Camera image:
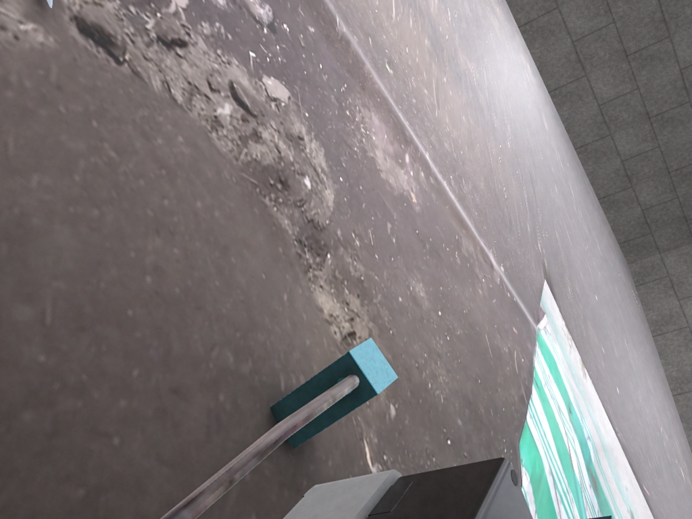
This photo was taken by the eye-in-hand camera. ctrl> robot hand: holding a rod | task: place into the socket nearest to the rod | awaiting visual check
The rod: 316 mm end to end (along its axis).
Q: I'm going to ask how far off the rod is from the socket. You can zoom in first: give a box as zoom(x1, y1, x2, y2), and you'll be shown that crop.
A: zoom(300, 330, 400, 430)
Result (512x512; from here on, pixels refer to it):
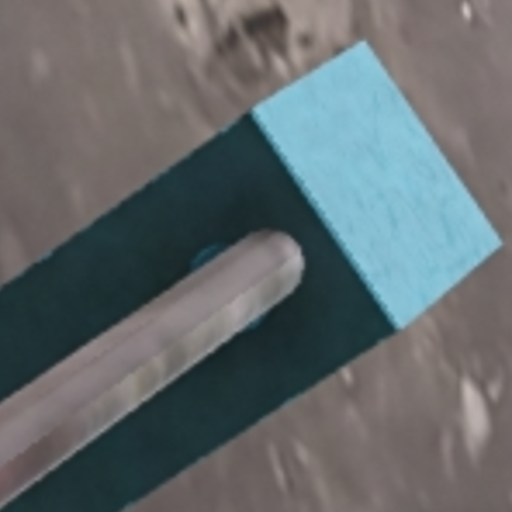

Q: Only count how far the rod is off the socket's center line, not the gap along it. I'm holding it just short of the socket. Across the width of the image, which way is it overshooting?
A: To the right.

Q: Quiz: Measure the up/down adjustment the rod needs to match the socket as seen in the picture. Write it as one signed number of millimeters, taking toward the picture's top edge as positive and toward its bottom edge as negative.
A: -4 mm

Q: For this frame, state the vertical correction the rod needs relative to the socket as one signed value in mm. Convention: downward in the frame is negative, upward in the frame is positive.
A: -4 mm
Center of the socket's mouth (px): (229, 288)
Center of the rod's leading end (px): (279, 256)
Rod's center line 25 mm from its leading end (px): (181, 330)
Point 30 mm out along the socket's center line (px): (106, 376)

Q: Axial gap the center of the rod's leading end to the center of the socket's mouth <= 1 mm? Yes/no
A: Yes
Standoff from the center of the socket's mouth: 0 mm
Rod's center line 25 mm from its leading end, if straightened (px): (180, 328)
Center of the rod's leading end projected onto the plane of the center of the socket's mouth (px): (279, 256)
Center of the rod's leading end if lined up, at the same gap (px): (229, 288)
